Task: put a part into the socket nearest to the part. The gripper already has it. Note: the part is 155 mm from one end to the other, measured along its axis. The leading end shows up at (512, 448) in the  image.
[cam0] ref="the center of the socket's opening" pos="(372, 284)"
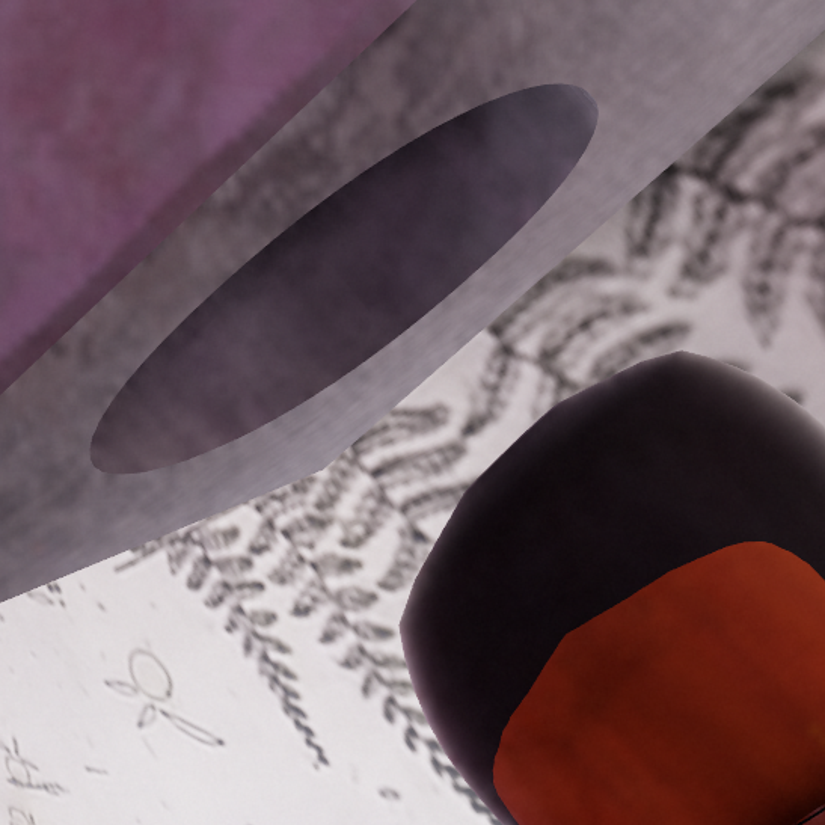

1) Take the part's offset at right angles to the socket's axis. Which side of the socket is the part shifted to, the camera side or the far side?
The far side, 2 mm.
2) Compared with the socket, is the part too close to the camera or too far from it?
Too far
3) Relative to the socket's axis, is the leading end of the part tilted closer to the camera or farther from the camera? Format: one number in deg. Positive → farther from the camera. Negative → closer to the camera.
-0.5
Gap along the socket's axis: 10 mm
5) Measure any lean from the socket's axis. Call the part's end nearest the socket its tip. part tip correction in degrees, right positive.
4.7
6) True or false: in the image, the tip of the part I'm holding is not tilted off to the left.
False
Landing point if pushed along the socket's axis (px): (380, 288)
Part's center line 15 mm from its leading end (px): (740, 681)
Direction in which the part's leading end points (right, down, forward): [-0.70, -0.71, 0.01]
